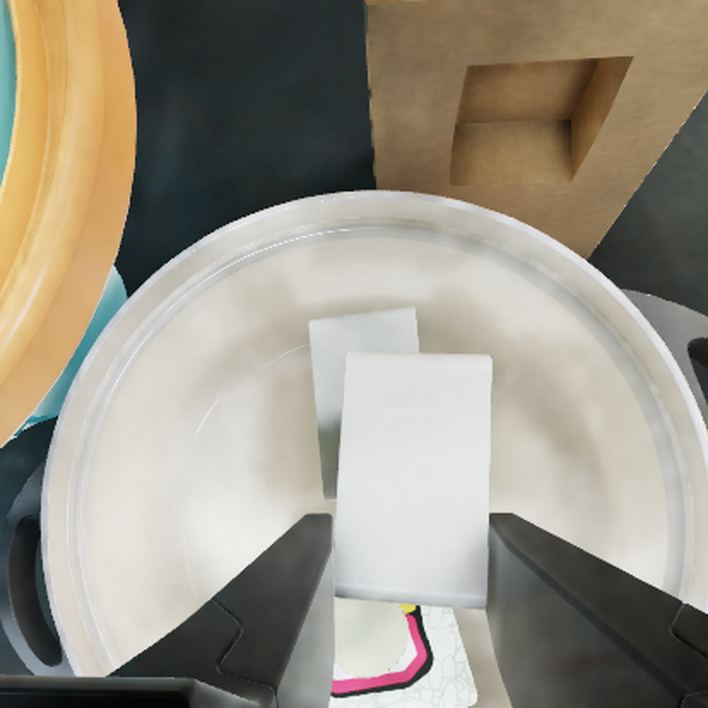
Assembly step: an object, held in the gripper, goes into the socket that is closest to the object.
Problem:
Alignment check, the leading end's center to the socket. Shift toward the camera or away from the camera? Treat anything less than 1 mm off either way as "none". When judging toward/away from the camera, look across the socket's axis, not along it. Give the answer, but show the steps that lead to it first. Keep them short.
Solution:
Leading end at (411, 384), socket at (525, 131)
Gap along the axis ≈ 41.7 mm
Pushed straight in, it lands at (420, 151)
Its miss has a component of 11.3 px away from the camera
Scale that way ≈ 2.99 px/mm
Offset = 11.3 / 2.99 = 3.8 mm
Answer: toward
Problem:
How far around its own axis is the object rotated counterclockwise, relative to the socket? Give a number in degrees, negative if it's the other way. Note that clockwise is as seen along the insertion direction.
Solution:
-2
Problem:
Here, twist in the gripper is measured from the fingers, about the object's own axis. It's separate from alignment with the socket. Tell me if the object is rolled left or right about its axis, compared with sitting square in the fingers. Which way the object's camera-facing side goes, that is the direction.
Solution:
left
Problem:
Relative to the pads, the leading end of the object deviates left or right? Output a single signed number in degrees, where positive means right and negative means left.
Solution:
5
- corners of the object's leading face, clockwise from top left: (345, 346), (492, 350), (462, 413), (351, 409)
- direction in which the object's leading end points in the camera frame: [0.08, -0.98, 0.19]
